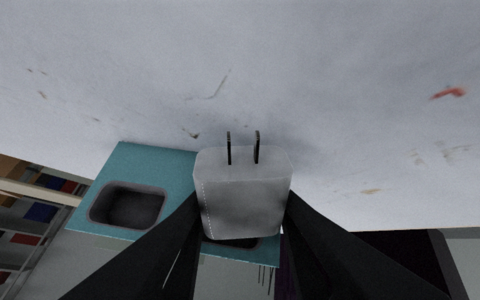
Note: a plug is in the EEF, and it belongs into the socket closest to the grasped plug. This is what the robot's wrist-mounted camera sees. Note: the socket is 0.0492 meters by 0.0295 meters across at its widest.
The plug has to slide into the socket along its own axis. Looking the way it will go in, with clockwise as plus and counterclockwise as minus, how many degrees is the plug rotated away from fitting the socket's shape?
-13°
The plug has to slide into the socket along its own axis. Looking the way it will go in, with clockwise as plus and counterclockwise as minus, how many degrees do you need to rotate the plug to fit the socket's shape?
+13°
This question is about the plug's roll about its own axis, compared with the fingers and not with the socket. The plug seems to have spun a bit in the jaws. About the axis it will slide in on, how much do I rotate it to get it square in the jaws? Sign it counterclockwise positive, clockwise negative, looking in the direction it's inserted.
-3°
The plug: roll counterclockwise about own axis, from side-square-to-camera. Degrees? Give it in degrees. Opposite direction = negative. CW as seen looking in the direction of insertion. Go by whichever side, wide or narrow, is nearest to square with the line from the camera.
5
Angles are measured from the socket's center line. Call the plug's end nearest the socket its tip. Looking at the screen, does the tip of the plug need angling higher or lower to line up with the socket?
Higher
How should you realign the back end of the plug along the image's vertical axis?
Tilt it down
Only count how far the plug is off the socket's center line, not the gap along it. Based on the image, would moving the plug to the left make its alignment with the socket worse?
No
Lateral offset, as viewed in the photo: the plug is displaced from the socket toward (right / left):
Right
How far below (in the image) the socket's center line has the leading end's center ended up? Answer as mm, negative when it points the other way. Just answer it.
0.5
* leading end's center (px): (241, 219)
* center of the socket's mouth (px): (225, 220)
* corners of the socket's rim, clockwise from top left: (196, 194), (262, 204), (258, 251), (184, 237)
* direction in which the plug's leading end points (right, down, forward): [0.00, 0.82, 0.57]
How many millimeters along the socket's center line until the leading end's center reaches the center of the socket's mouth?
Hard to tell from nearly end-on: about 0 to 14 mm. A look from the side would settle it.
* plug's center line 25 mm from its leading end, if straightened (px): (242, 209)
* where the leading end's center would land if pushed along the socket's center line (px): (241, 221)
